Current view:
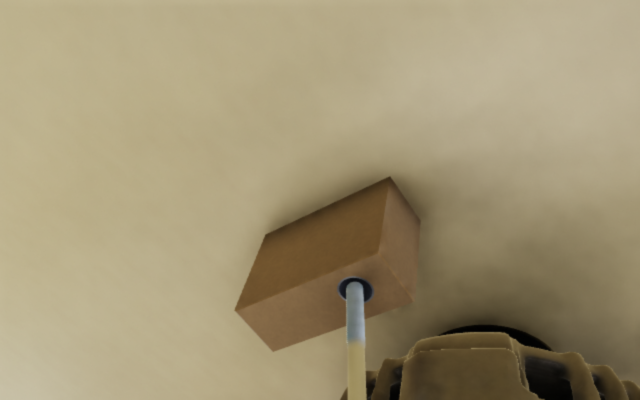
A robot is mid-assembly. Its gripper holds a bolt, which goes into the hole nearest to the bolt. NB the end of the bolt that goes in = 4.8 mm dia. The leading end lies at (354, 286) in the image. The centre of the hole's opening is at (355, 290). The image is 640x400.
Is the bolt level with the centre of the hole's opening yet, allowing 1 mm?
Yes
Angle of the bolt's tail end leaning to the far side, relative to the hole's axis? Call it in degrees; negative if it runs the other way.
-6
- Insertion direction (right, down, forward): [0.18, -0.56, 0.81]
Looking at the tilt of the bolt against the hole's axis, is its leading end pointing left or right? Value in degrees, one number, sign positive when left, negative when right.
+7
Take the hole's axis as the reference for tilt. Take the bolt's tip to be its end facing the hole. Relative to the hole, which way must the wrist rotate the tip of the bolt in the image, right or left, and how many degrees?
Right, 7 degrees
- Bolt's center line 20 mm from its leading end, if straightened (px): (344, 338)
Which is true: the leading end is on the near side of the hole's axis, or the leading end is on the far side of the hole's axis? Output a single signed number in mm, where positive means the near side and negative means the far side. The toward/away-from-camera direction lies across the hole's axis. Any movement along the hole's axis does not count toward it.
+2
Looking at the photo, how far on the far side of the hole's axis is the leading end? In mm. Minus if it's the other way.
-2
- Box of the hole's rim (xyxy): [339, 277, 372, 302]
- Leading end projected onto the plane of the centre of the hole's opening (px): (355, 285)
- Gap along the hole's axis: 1 mm
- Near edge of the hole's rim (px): (357, 278)
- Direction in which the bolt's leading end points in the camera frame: [0.04, -0.49, 0.87]
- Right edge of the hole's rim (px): (372, 293)
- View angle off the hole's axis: 43°
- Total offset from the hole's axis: 2 mm
